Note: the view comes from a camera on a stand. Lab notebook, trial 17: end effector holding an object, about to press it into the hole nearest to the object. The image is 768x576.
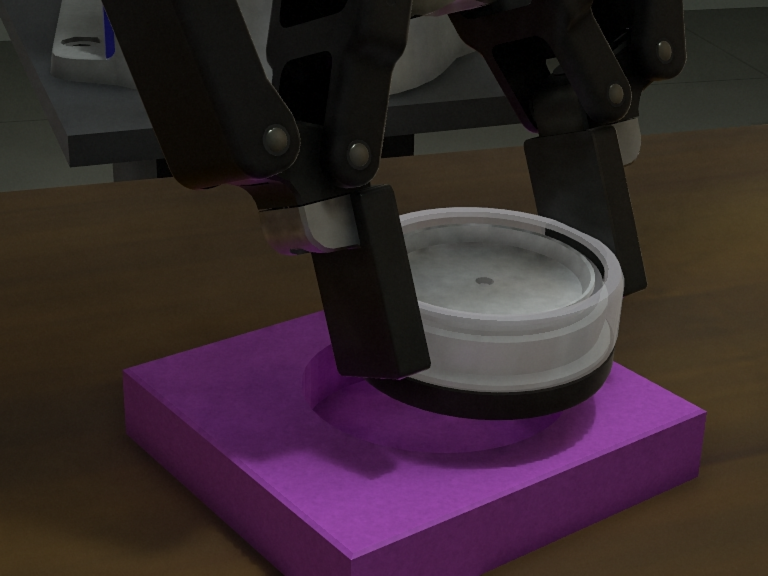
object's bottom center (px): (478, 353)
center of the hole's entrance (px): (434, 382)
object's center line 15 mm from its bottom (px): (483, 292)
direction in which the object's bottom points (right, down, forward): [-0.04, 0.90, 0.44]
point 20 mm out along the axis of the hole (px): (438, 303)
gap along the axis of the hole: 11.5 mm
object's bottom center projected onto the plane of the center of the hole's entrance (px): (476, 399)
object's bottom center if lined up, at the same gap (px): (436, 337)
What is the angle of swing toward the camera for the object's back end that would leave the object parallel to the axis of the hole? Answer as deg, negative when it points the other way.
-1
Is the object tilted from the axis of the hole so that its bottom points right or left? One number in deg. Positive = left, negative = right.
1
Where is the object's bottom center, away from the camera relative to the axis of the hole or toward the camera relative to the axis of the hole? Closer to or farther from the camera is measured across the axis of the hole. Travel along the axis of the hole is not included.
toward
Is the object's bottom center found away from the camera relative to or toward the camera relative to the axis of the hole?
toward
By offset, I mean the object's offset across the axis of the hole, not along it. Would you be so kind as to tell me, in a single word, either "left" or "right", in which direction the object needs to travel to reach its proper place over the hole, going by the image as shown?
left
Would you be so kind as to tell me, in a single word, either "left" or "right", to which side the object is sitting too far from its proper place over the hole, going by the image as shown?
right
